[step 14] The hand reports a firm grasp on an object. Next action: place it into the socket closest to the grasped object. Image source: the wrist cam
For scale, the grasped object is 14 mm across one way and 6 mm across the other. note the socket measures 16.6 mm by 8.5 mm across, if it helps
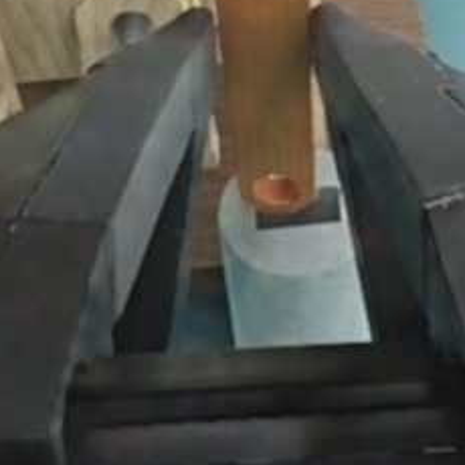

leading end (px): [279, 200]
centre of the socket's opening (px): [296, 207]
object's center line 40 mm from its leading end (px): [268, 51]
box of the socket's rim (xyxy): [251, 185, 343, 231]
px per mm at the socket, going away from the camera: 4.4
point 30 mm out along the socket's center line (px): [290, 100]
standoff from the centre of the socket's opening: 0.003 m
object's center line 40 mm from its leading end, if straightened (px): [267, 48]
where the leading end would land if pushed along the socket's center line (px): [280, 210]
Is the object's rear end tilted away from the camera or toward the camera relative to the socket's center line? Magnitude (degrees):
toward, 1 degree
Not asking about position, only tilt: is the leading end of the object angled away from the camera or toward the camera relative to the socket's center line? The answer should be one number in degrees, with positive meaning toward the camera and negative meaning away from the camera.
-1
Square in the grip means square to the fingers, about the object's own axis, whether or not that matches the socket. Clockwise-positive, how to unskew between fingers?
-5°
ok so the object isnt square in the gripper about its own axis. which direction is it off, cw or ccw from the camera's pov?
cw
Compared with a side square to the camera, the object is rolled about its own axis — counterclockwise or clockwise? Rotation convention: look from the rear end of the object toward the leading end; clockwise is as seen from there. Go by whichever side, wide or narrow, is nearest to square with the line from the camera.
clockwise
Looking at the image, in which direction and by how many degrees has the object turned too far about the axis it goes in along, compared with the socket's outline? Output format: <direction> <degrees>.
clockwise 8
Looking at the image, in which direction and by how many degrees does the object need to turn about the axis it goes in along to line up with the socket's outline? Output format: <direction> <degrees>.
counterclockwise 8
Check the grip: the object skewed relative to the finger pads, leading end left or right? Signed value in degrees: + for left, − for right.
-1
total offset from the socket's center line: 0.003 m
